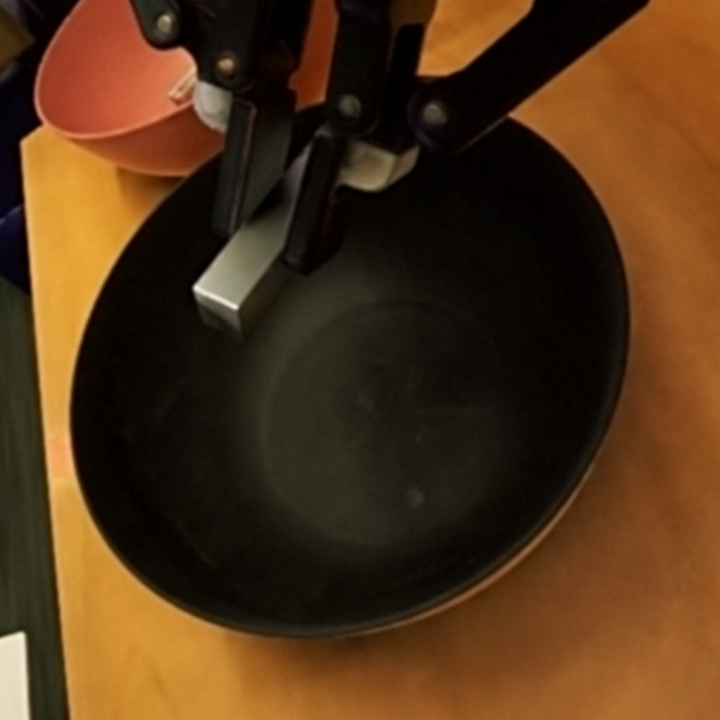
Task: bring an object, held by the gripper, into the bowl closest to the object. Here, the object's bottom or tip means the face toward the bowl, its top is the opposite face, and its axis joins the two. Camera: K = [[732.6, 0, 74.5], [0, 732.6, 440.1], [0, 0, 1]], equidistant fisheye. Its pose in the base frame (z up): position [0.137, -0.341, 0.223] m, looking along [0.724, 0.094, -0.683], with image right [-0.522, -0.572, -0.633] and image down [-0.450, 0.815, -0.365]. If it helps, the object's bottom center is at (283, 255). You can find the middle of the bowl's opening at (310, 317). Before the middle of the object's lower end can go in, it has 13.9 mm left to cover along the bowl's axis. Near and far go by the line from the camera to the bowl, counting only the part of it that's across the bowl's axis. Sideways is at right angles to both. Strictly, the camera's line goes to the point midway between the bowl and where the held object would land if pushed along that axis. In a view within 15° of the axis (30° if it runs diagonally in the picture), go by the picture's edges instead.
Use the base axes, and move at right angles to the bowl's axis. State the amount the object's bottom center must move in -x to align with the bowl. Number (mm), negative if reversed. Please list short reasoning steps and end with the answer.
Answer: Move right ≈ -4.9 mm, along [-0.38, -0.93, 0.00]
Move away from the camera ≈ -11.2 mm, along [0.93, -0.38, 0.00]
x: -4.9 × -0.38 + -11.2 × 0.93 = -8.6 mm
Answer: +8.6
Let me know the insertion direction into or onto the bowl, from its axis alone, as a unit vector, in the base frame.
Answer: [0.00, 0.00, -1.00]
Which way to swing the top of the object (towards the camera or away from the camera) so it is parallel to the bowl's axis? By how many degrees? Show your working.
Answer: Bottom at (283, 255)
10 mm back along its center line: (280, 231)
If it were straight, that would be at (266, 233)
The difference has a component of 4.9 px towards the camera
At about 2.73 px/mm, that's 4.9 / 2.73 = 1.8 mm
Its top leans asin(1.8 / 10) = 10° that way, so its bottom points away from the camera
Answer: 10 degrees away
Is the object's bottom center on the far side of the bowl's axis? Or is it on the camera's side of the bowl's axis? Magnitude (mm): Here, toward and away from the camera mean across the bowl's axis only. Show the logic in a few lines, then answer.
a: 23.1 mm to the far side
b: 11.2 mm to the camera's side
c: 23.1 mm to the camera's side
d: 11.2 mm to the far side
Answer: Bottom at (283, 255), bowl at (310, 317)
Gap along the axis ≈ 13.9 mm
Pushed straight in, it lands at (305, 282)
Its miss has a component of 31.2 px away from the camera
Scale that way ≈ 2.78 px/mm
Offset = 31.2 / 2.78 = 11.2 mm
Answer: d
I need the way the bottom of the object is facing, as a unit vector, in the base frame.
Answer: [0.29, 0.23, -0.93]
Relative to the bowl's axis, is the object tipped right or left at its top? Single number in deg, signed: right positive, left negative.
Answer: +19
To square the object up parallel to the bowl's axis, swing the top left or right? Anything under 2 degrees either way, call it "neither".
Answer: left
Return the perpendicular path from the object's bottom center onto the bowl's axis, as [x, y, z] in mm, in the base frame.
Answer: [-8.6, 8.7, 0.0]
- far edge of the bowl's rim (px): (193, 172)
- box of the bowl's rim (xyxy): [72, 95, 620, 629]
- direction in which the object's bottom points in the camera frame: [0.31, 0.40, 0.87]
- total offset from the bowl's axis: 12.2 mm
